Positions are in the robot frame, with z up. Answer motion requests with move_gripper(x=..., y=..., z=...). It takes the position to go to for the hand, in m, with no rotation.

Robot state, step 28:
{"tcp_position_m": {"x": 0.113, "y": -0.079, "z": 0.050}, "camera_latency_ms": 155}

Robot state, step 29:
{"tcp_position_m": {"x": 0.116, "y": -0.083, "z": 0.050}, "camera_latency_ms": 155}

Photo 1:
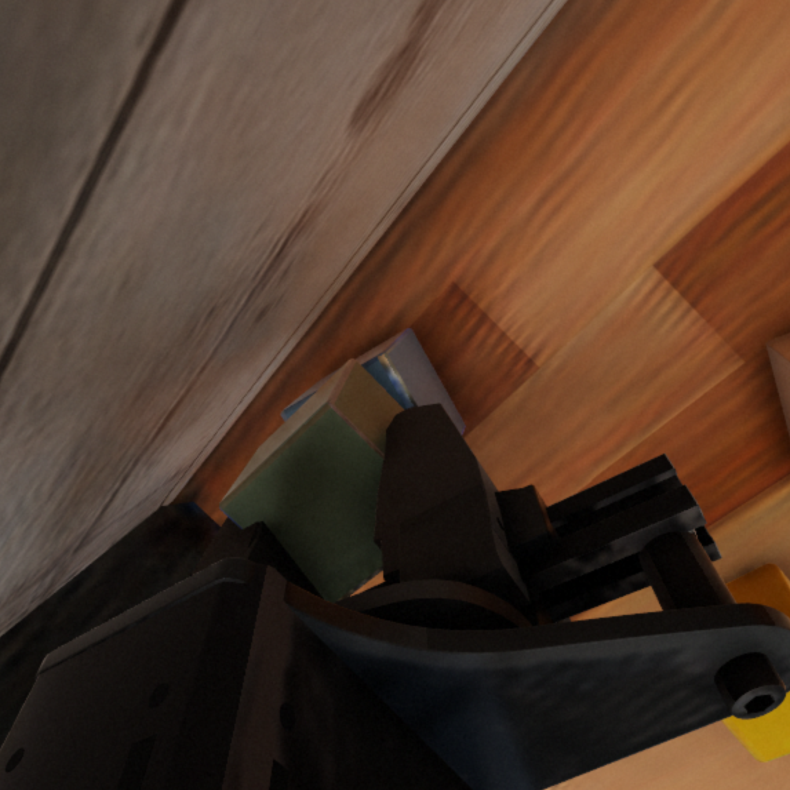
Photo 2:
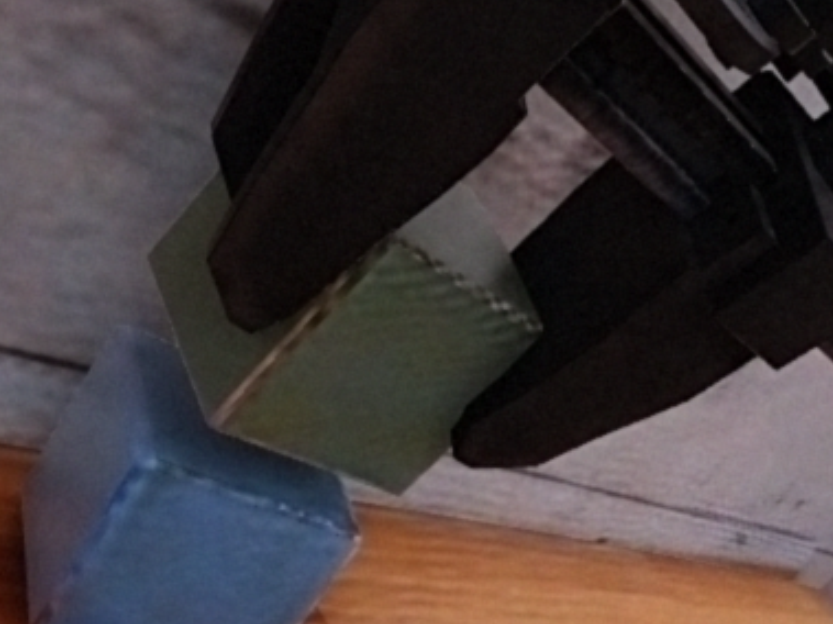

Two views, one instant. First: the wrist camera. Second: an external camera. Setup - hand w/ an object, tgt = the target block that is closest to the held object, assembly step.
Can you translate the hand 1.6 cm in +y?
move_gripper(x=0.116, y=-0.067, z=0.050)
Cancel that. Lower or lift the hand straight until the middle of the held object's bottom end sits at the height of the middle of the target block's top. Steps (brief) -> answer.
Now at {"x": 0.116, "y": -0.083, "z": 0.050}
Move by {"x": 0.000, "y": 0.000, "z": -0.008}
x: 0.116 + 0.000 = 0.116
y: -0.083 + 0.000 = -0.083
z: 0.050 - 0.008 = 0.042
So: move_gripper(x=0.116, y=-0.083, z=0.042)
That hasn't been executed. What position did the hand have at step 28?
{"x": 0.113, "y": -0.079, "z": 0.050}
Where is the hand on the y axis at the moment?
-0.083
